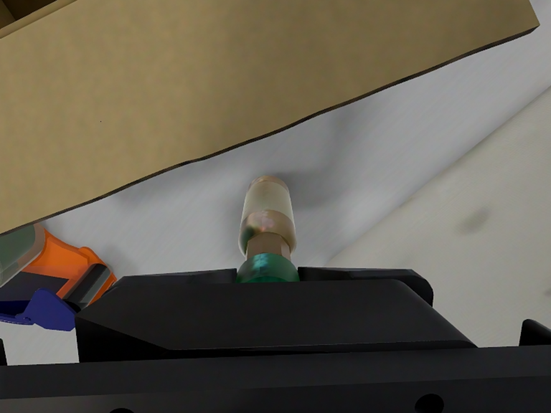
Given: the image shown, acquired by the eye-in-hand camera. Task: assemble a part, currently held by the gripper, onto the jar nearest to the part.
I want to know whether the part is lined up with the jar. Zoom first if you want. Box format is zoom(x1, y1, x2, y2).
zoom(200, 210, 320, 330)
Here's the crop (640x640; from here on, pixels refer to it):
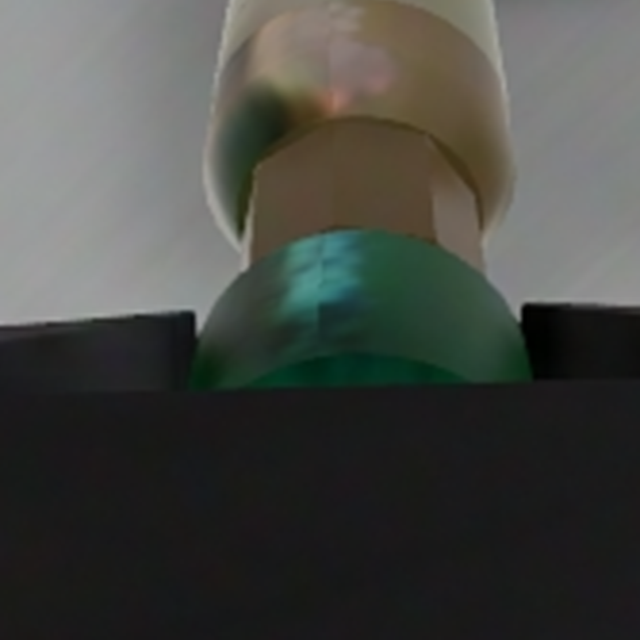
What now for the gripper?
Tilt the part's back end 10 degrees away from the camera, pivoting on its leading end. Move the part 3.6 mm away from the camera. Then push it straight on.
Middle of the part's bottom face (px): (362, 379)
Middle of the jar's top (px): (360, 327)
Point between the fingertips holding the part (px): (359, 376)
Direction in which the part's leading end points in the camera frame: [-0.04, -0.29, 0.95]
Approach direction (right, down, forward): [-0.04, -0.45, 0.89]
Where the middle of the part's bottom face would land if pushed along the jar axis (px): (360, 300)
